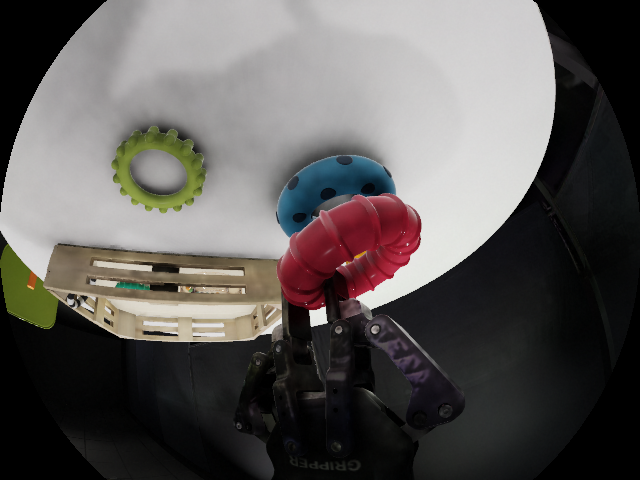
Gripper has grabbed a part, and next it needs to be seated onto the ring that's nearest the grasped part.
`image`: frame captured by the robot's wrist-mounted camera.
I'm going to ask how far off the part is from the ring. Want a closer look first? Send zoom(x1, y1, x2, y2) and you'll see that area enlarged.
zoom(230, 40, 470, 280)
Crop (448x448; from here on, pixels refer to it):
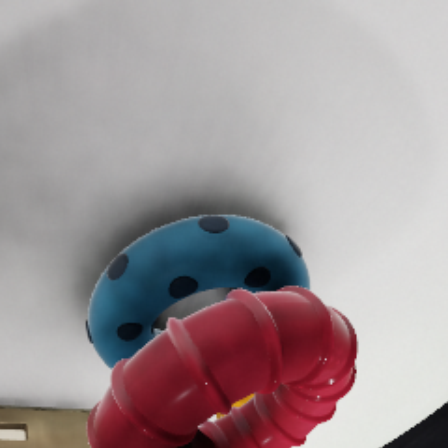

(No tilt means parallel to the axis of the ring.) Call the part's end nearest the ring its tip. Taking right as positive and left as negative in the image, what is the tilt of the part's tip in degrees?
-11°

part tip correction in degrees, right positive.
11

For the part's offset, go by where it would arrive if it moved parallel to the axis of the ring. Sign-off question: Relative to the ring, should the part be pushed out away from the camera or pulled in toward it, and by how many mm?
Out away from the camera, 14 mm

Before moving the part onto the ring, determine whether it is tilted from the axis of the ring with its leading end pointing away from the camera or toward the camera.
Away

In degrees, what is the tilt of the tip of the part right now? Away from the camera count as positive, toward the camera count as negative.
+2°

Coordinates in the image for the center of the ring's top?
(212, 340)

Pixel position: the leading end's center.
(211, 376)

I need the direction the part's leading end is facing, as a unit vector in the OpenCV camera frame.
[-0.39, -0.75, 0.54]

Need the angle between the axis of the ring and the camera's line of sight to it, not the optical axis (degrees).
57

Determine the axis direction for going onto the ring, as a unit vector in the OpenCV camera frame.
[-0.22, -0.84, 0.50]

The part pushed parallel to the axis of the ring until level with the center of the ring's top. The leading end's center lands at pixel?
(194, 326)
